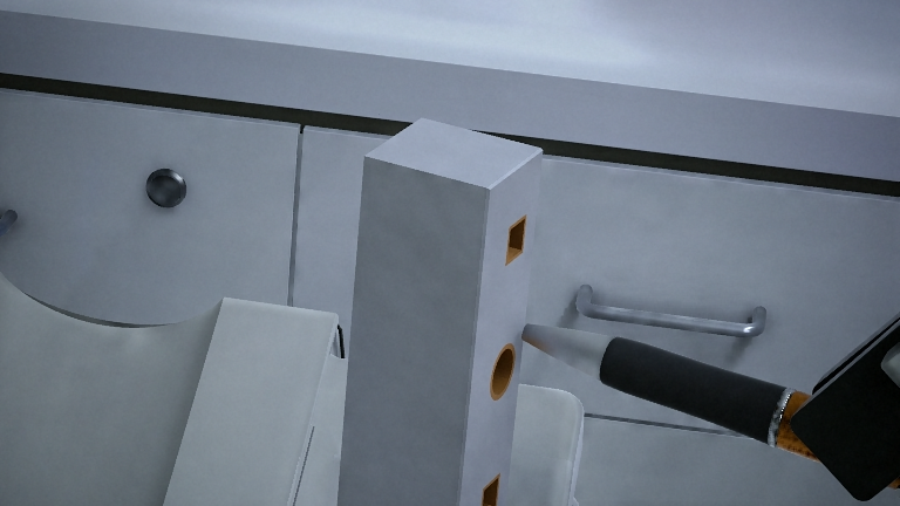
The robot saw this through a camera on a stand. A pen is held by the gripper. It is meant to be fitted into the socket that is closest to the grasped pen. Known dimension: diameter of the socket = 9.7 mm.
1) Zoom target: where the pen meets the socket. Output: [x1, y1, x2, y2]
[460, 250, 660, 450]
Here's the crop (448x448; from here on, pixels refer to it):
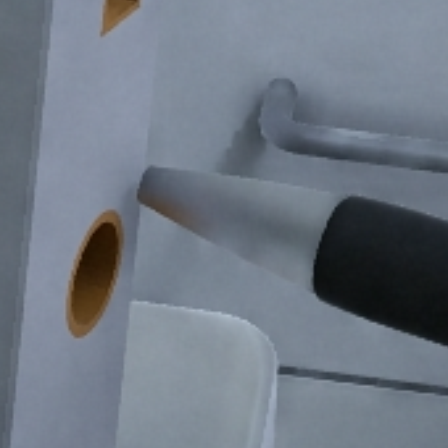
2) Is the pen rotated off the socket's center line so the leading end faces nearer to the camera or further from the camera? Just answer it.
Nearer
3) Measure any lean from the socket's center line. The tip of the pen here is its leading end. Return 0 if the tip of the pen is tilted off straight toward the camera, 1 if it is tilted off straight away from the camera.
0
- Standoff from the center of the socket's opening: 1.4 mm
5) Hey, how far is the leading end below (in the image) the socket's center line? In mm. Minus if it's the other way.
-9.0
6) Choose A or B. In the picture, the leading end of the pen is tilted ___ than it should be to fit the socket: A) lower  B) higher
B
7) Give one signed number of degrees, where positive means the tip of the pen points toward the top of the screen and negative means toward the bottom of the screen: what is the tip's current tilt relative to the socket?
3
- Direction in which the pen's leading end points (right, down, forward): [-0.90, -0.30, 0.31]
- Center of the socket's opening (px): (94, 273)
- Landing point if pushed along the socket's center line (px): (130, 179)
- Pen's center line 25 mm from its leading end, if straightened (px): (402, 255)
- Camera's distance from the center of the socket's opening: 60.0 cm
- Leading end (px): (145, 183)
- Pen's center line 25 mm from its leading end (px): (403, 269)
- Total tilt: 5°
